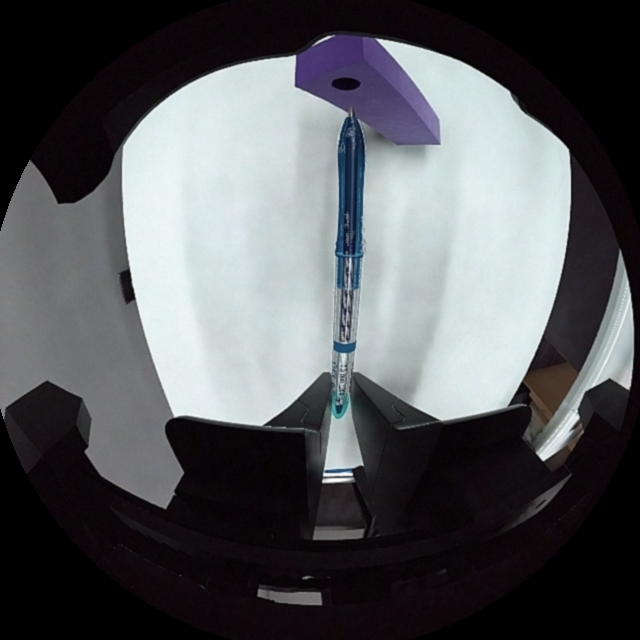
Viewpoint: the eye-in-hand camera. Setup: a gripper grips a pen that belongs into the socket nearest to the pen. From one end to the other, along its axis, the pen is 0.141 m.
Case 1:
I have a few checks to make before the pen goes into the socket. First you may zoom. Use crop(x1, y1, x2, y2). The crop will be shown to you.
crop(270, 40, 430, 200)
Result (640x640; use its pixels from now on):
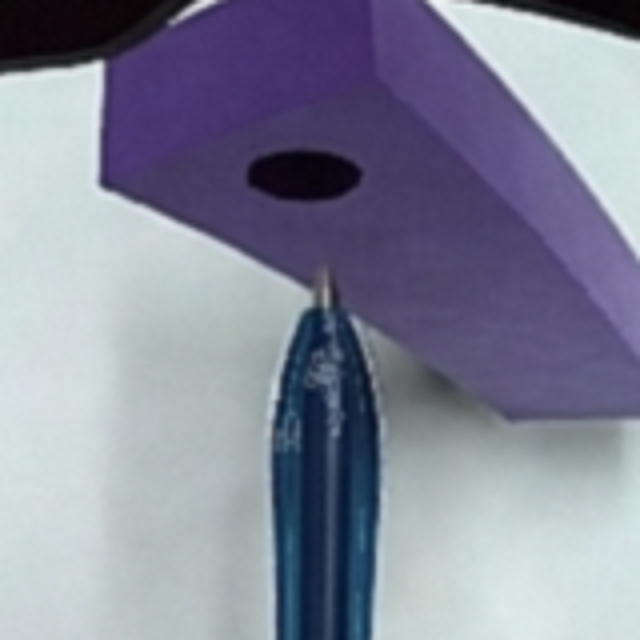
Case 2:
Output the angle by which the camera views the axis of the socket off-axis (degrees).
57
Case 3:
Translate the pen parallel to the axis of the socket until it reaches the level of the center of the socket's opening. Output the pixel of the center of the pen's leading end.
(322, 154)
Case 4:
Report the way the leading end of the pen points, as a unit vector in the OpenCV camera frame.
[0.00, -0.89, -0.45]
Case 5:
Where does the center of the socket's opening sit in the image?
(305, 177)
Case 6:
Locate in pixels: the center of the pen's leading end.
(324, 263)
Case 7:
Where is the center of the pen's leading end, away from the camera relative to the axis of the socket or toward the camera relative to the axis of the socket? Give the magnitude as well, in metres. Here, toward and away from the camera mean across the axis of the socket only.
0.0045 m toward
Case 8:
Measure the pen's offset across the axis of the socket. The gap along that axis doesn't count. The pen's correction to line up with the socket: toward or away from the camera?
Away
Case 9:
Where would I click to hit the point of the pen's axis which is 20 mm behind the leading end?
(326, 463)
